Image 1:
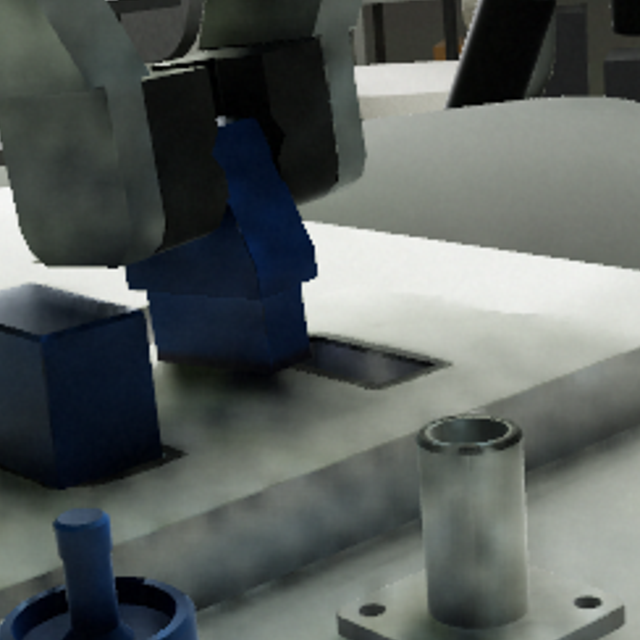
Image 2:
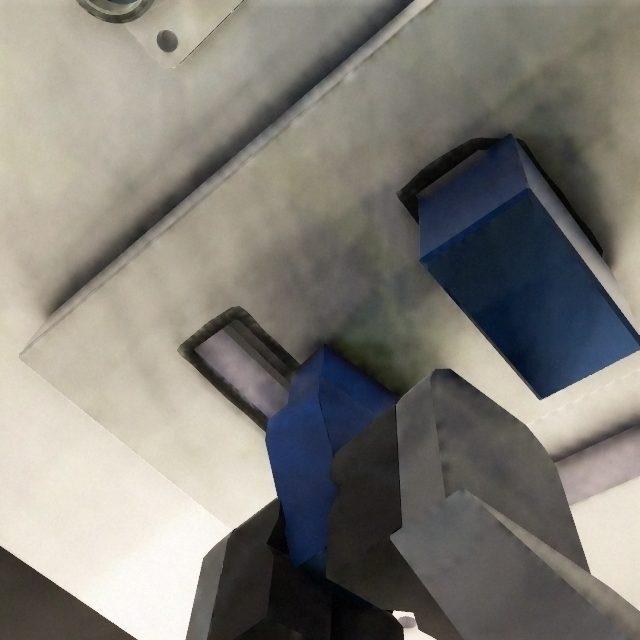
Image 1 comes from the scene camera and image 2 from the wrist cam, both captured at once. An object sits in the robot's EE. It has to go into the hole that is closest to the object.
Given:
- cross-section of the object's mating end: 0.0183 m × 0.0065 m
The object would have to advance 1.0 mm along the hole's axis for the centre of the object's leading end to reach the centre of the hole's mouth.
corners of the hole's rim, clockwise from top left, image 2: x=189, y=351, x=237, y=317, x=343, y=420, x=295, y=447
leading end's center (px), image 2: x=362, y=396
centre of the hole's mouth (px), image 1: x=344, y=358
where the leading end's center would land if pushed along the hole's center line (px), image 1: x=233, y=367
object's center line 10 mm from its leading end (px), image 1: x=219, y=272
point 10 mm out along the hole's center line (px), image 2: x=253, y=438
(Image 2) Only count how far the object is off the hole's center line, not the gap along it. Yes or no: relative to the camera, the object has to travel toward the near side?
No
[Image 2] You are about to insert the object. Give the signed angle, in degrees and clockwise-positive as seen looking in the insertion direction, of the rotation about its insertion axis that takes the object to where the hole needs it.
+9°
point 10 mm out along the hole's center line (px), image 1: x=337, y=271
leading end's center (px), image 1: x=233, y=359
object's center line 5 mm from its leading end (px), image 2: x=361, y=422
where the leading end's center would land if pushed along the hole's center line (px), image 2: x=362, y=391
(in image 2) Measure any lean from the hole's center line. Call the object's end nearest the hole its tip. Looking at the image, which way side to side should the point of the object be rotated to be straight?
Right
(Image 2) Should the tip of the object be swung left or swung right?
It should be swung right.
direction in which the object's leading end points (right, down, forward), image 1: [0.15, 0.95, 0.27]
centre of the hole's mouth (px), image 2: x=268, y=386
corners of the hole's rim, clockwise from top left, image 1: x=257, y=352, x=315, y=334, x=438, y=364, x=378, y=384
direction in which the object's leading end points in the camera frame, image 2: [0.06, -0.56, 0.82]
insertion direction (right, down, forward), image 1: [0.09, 0.95, 0.29]
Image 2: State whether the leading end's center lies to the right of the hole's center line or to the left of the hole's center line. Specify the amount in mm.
12 mm right
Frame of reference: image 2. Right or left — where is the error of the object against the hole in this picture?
Right
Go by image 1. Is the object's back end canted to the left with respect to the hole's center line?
yes
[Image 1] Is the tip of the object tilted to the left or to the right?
The tip is tilted to the right.
